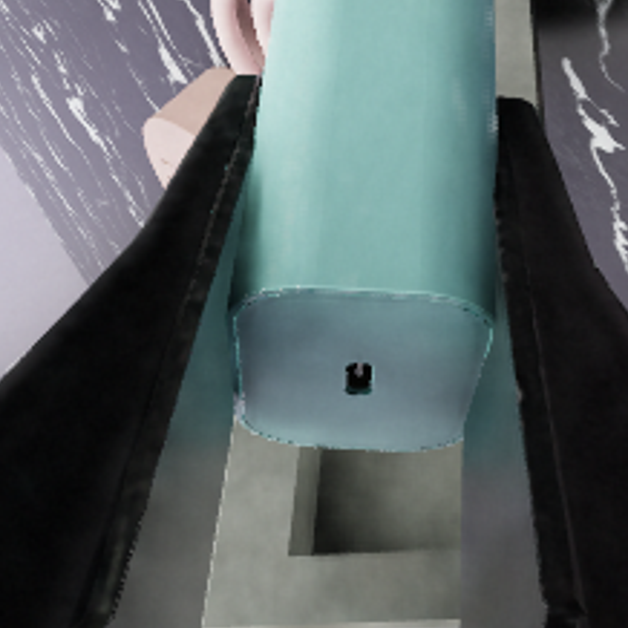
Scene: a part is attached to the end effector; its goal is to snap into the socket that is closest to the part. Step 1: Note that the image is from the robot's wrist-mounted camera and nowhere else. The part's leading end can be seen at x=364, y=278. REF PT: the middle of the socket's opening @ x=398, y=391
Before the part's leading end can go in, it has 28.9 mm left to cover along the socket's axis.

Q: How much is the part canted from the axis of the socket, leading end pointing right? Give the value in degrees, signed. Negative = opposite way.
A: -9
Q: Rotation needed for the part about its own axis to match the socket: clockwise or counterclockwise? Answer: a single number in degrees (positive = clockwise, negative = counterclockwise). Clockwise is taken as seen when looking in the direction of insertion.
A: -1
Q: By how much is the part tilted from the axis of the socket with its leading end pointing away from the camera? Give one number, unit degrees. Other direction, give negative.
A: 11
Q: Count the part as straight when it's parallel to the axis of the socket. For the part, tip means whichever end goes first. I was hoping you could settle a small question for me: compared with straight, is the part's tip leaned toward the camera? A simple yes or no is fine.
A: No
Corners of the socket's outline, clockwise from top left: x=318, y=266, x=490, y=255, x=498, y=547, x=287, y=556
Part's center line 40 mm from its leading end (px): x=378, y=112
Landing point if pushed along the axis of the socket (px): x=398, y=391
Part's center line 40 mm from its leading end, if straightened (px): x=303, y=74
